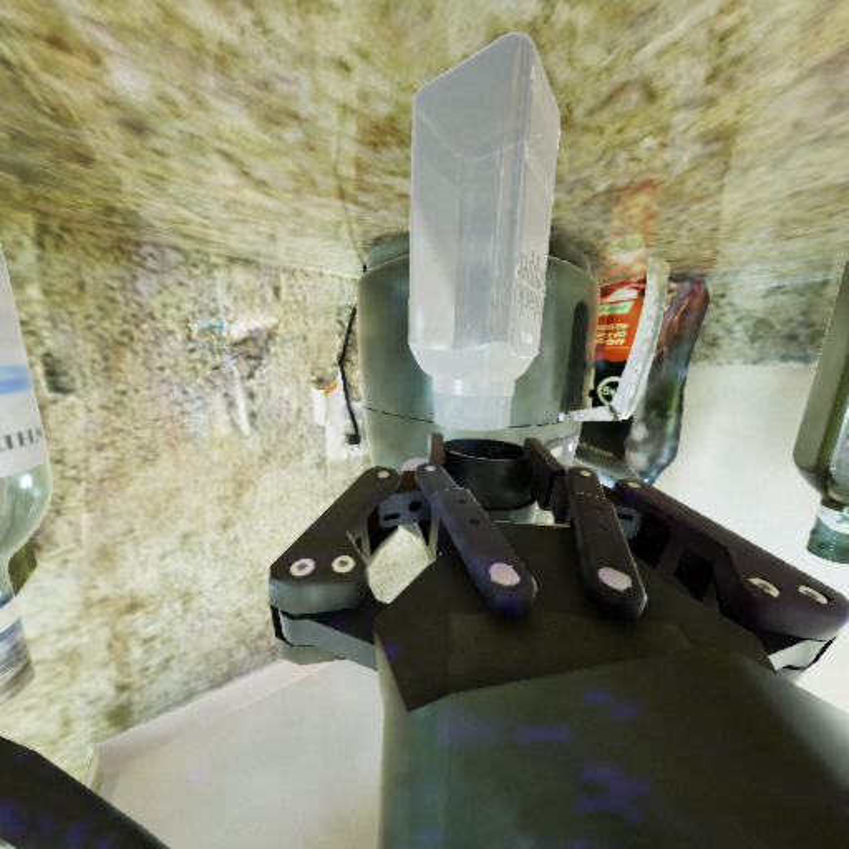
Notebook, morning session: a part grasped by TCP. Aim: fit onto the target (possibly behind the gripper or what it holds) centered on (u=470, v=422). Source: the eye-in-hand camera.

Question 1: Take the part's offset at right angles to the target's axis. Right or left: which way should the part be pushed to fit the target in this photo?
It should be pushed to the left.
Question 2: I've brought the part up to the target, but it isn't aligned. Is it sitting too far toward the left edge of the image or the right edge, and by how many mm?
The right edge, 9.1 mm
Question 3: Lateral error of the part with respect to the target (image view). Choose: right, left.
Right
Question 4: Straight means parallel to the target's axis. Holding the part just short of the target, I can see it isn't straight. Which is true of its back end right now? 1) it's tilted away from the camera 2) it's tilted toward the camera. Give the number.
2
